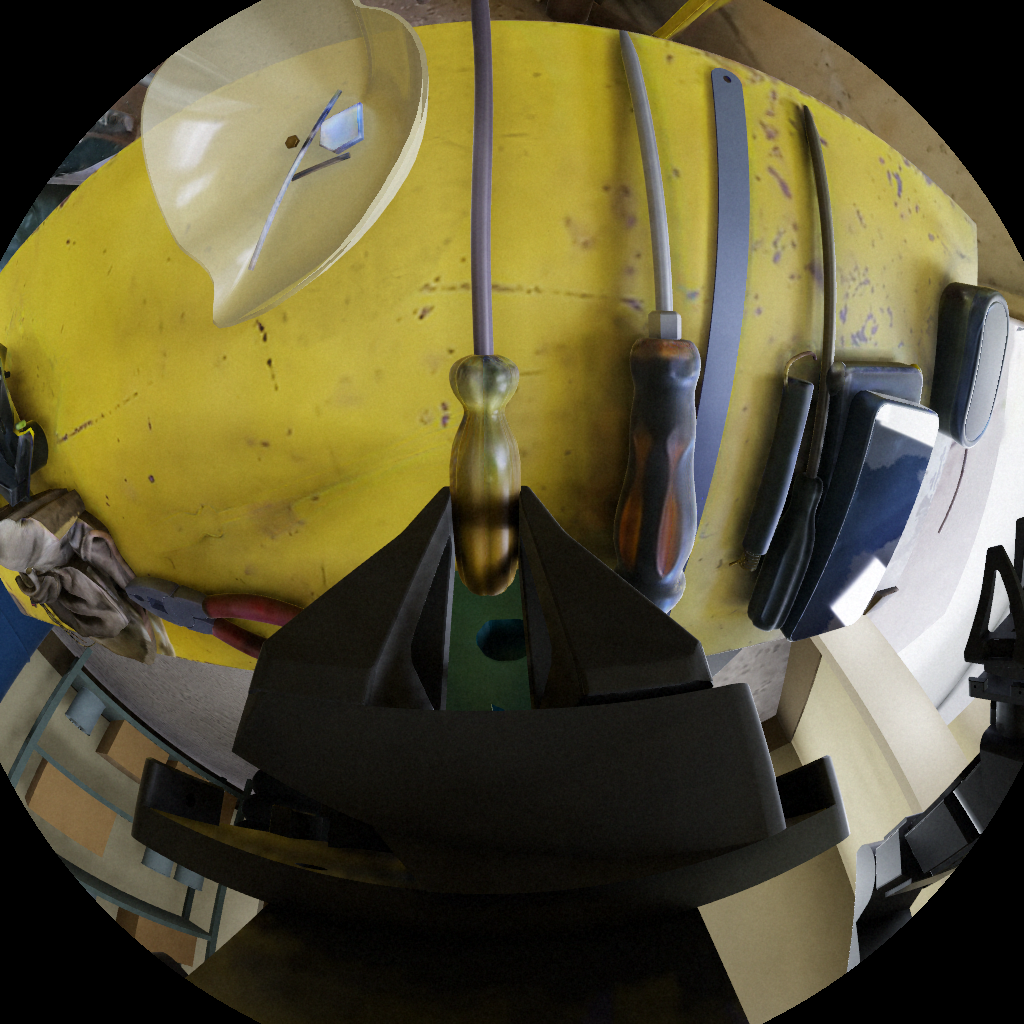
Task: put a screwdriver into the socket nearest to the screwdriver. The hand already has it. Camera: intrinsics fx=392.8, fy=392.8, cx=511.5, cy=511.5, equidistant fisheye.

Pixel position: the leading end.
(488, 586)
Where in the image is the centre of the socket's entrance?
(506, 637)
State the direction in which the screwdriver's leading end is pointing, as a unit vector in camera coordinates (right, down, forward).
[0.01, 0.90, 0.44]
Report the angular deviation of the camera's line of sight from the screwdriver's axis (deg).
53
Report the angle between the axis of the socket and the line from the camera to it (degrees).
41
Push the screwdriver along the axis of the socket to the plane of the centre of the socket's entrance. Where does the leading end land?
(492, 644)
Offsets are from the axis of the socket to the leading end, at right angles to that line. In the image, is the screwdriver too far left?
Yes
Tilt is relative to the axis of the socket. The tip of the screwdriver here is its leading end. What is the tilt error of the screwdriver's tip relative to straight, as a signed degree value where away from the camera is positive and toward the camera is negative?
-4°
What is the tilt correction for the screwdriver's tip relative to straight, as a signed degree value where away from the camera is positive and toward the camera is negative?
+4°
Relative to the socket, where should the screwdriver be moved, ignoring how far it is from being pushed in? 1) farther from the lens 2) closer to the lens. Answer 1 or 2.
1
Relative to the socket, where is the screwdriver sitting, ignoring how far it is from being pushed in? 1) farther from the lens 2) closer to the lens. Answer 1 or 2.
2
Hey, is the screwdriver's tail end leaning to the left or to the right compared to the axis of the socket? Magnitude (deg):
0°
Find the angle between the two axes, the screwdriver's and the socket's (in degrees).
4
